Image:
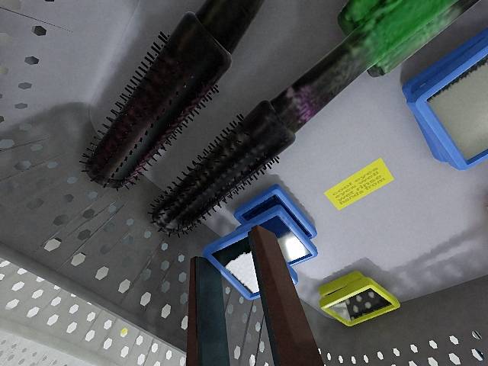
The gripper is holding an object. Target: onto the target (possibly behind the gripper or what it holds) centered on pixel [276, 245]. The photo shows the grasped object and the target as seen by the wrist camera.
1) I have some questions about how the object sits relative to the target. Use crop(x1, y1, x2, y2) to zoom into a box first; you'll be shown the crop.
crop(160, 140, 380, 360)
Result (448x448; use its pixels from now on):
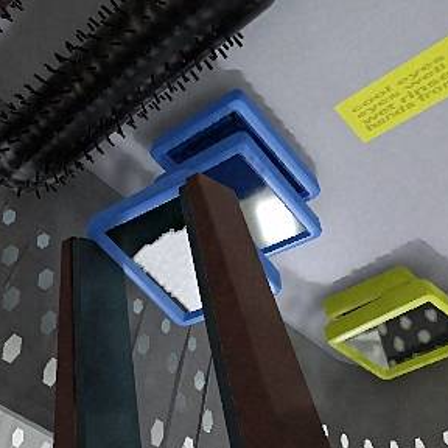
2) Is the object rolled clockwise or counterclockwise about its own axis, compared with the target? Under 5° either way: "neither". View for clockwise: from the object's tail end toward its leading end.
neither
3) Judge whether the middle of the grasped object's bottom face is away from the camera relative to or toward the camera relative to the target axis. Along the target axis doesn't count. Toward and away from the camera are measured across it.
Toward
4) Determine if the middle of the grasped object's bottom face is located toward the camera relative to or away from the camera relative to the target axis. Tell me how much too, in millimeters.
Toward, 2.2 mm
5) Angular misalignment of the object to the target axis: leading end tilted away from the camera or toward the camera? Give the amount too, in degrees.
Away, 2°
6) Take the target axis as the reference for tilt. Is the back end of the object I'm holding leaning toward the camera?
Yes.
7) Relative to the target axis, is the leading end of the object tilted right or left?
Right
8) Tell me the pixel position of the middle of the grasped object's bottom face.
(185, 245)
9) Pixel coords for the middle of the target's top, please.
(236, 214)
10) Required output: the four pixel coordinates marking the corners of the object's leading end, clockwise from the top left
(88, 216), (189, 163), (283, 274), (182, 310)
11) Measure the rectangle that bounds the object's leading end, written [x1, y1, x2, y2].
[88, 163, 283, 310]
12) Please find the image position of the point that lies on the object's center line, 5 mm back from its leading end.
(183, 257)
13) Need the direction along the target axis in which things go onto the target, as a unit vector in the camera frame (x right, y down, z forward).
[0.10, -0.48, 0.87]
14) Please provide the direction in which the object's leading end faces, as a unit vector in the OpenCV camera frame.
[0.14, -0.45, 0.88]
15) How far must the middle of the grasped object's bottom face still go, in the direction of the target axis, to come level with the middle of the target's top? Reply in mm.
16.7 mm
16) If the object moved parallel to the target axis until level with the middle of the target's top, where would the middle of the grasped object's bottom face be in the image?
(188, 207)
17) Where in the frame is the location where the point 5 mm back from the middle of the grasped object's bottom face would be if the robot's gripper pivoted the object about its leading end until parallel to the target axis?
(184, 258)
